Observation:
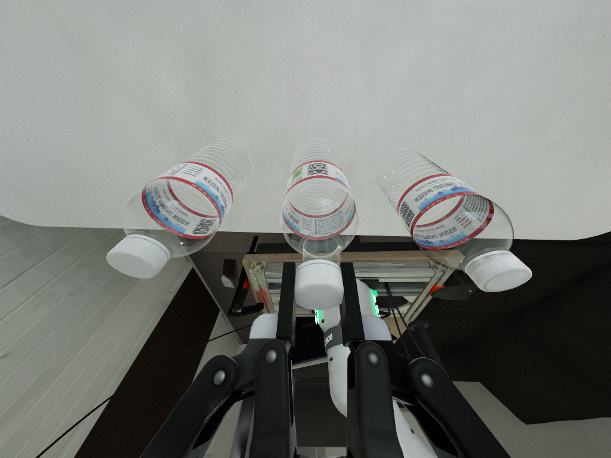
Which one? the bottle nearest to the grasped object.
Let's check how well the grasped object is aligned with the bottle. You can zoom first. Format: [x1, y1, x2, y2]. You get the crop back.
[260, 210, 380, 330]
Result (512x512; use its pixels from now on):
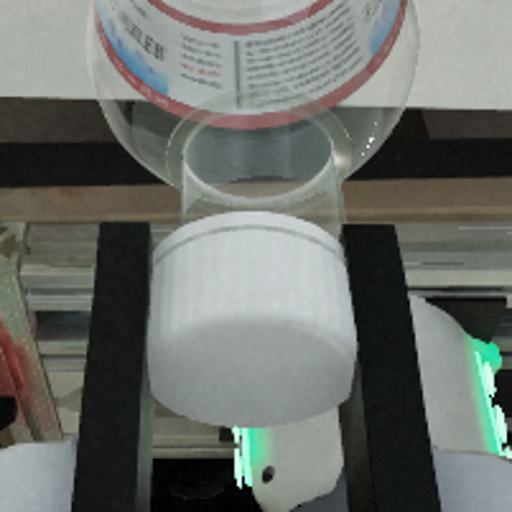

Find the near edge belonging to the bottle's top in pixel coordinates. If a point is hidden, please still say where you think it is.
[255, 94]

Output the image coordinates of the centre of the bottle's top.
[258, 164]

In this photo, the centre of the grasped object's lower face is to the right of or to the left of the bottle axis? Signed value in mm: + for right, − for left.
-2.5

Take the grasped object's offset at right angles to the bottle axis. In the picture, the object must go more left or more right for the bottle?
More right

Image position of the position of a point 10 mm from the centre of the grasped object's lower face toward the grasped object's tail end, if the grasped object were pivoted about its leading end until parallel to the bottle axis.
[250, 345]

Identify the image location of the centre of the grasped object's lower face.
[248, 279]

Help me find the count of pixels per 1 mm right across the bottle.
6.3

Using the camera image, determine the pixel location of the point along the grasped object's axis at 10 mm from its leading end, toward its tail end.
[250, 344]

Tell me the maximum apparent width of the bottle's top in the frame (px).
187 px

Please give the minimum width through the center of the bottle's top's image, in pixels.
128 px

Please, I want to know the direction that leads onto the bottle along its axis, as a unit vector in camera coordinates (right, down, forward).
[0.02, -0.65, 0.76]

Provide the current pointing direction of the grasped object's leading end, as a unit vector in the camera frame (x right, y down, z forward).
[0.02, -0.63, 0.78]

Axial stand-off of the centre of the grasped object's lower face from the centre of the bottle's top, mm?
21.7 mm

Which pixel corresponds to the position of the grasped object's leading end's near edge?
[243, 210]

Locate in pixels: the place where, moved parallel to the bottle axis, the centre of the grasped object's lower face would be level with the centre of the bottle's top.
[243, 164]
